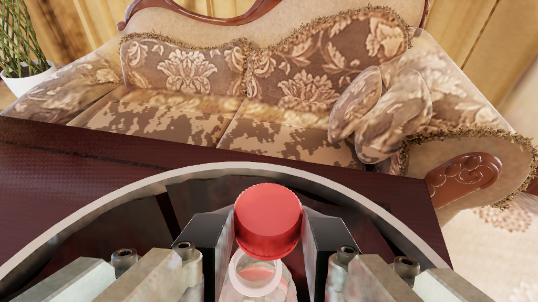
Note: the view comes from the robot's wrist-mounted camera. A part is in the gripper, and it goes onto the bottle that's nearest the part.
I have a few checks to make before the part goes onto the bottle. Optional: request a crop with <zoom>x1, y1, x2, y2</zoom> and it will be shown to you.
<zoom>160, 122, 340, 302</zoom>
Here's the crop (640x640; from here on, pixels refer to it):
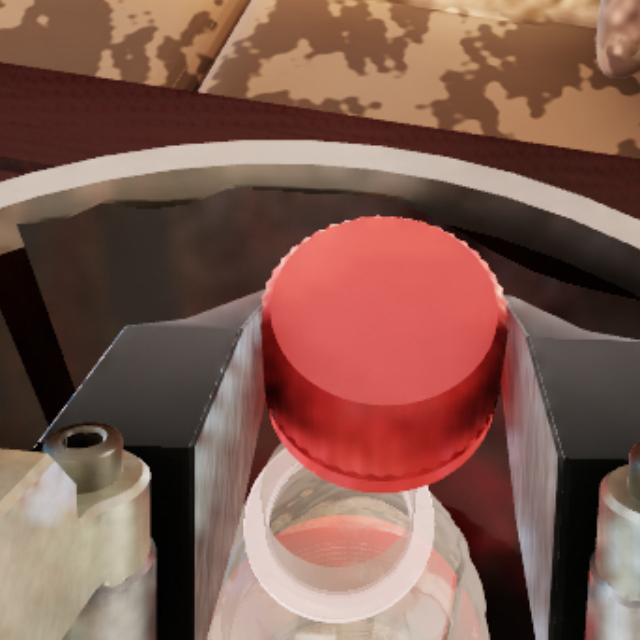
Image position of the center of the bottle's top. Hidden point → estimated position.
(339, 517)
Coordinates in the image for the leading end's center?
(381, 381)
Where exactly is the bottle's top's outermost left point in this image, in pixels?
(243, 518)
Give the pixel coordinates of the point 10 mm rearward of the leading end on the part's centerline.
(382, 338)
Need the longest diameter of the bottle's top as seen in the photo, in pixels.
194
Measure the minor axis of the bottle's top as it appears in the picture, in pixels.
187
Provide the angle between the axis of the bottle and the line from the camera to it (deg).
24
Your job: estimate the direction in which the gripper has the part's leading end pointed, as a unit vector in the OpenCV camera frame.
[-0.03, 0.74, 0.67]
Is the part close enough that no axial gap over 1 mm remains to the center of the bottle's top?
no
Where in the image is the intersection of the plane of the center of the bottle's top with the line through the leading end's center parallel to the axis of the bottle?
(375, 542)
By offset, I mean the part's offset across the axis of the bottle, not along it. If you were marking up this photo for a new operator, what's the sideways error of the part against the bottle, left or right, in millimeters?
Right, 6 mm
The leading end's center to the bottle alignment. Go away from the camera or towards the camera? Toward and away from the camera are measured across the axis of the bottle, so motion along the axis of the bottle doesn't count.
away
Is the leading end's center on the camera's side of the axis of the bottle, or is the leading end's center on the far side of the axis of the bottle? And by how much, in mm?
4 mm to the camera's side
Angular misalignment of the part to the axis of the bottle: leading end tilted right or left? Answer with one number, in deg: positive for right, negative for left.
0
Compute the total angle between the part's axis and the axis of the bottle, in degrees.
0
